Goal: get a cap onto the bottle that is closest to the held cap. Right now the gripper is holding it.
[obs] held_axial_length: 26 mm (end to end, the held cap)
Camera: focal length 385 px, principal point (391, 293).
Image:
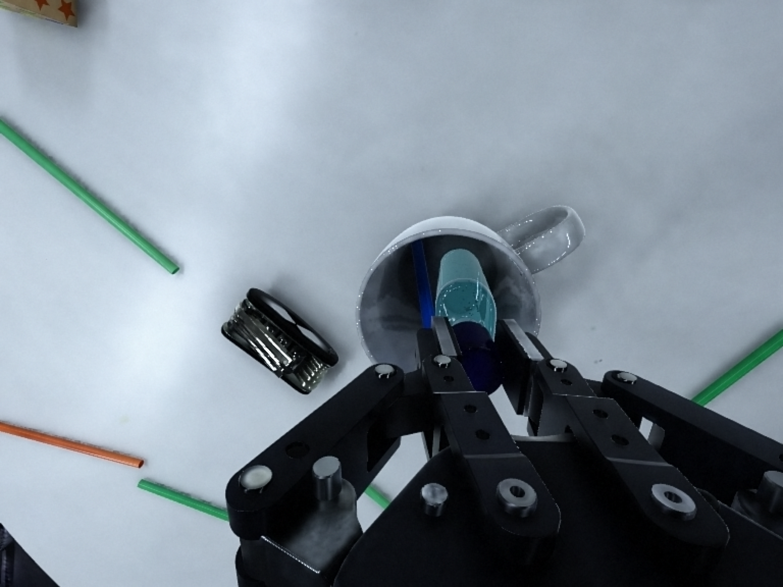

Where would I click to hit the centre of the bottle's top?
(466, 332)

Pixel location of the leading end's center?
(466, 343)

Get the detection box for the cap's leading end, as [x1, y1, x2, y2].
[442, 320, 491, 365]

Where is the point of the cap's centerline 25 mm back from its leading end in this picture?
(474, 372)

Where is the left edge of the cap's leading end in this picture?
(442, 346)

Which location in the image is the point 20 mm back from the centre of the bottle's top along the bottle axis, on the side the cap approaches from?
(467, 349)

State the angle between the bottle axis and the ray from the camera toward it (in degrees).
24°

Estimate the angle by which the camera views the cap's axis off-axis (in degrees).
28°

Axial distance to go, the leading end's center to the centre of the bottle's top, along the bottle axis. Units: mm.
19 mm

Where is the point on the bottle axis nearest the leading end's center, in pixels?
(467, 349)

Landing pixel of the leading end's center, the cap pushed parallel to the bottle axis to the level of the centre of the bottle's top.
(465, 326)

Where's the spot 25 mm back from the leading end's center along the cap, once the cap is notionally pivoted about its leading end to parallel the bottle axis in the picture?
(469, 371)

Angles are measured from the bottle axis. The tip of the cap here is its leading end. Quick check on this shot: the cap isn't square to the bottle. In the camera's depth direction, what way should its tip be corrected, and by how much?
Away from the camera, 2°

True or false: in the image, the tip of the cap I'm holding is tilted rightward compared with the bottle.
False

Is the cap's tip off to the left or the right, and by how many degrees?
The left, 4°

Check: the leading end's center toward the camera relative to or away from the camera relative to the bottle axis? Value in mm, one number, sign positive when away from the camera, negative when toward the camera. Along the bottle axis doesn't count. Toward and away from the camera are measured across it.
-3
